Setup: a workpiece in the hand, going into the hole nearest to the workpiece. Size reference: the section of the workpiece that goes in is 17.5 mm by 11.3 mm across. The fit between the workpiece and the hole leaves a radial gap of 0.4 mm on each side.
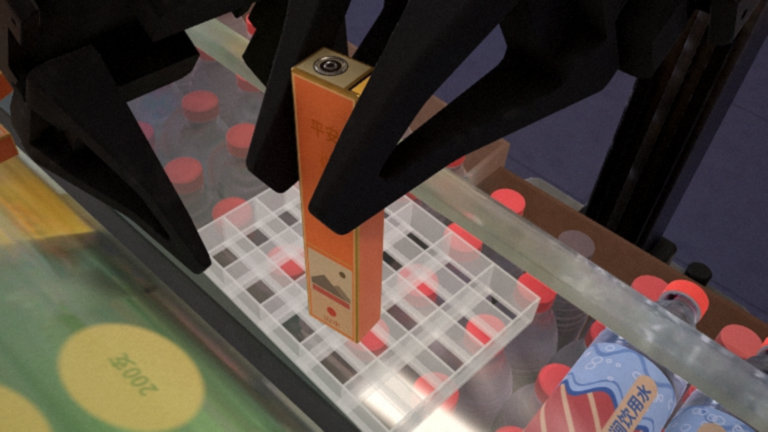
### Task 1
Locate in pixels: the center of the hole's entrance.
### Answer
(338, 351)

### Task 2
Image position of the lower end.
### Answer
(344, 317)

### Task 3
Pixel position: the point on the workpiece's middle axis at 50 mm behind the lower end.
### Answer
(342, 184)

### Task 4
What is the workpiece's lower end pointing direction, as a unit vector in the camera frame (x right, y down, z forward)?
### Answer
[-0.03, 0.72, 0.70]

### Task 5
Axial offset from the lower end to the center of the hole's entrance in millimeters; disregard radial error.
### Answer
20.1 mm

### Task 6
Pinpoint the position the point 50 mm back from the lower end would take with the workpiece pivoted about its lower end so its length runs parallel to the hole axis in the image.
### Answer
(350, 191)

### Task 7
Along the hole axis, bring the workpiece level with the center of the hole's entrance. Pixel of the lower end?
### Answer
(342, 355)

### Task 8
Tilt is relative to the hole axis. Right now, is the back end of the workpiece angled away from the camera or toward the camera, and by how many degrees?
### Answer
Away from the camera, 3 degrees

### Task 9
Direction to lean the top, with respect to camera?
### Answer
Toward the camera.

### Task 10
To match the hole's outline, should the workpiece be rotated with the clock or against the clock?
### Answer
with

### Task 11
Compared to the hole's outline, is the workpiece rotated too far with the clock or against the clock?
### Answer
against

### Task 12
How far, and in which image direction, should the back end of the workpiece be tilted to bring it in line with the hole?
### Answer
2° to the right

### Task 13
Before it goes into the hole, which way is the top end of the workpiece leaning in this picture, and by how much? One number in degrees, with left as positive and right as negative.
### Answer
2°

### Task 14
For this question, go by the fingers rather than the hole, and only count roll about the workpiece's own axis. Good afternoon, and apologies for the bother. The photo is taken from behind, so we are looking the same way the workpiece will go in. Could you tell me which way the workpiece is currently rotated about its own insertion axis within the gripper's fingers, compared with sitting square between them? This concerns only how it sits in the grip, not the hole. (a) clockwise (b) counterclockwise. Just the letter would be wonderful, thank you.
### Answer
b

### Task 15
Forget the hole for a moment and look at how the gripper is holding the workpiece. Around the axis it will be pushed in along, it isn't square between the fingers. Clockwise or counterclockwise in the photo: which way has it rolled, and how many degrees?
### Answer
counterclockwise, 8 degrees

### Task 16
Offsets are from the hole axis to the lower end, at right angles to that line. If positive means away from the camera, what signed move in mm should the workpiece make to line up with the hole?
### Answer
+1.6 mm

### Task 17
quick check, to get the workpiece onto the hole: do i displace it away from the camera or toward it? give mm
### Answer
away from the camera, 1.6 mm

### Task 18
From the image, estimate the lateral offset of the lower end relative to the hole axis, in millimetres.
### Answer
2.1 mm
